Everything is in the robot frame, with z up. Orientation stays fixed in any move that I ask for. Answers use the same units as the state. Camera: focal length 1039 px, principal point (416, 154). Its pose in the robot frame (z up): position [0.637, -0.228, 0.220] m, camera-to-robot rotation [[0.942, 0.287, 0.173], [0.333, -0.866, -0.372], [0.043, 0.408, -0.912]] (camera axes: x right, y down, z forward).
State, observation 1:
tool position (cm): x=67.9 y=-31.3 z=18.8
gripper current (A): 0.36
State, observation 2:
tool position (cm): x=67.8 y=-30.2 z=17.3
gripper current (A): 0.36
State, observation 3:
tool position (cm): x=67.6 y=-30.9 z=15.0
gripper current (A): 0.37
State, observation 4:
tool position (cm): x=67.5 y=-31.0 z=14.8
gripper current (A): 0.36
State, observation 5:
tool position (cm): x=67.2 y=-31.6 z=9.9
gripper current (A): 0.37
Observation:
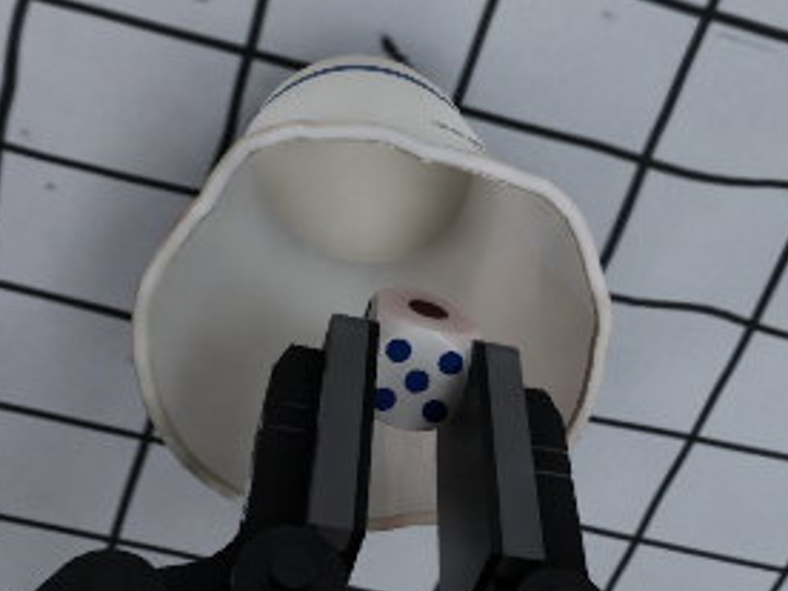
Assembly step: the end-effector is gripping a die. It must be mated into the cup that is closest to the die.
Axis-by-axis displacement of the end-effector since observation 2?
x=-0.6 y=-1.4 z=-7.4

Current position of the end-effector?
x=67.2 y=-31.6 z=9.9

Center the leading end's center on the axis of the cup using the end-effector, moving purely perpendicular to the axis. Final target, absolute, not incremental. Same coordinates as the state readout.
x=66.9 y=-32.1 z=9.9

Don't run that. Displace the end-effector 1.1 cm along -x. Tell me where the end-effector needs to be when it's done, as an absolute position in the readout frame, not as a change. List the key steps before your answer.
Now at x=67.2 y=-31.6 z=9.9
Move by x=-1.1 y=0.0 z=0.0
x: 67.2 - 1.1 = 66.1
y: -31.6 + 0.0 = -31.6
z: 9.9 + 0.0 = 9.9
Answer: x=66.1 y=-31.6 z=9.9
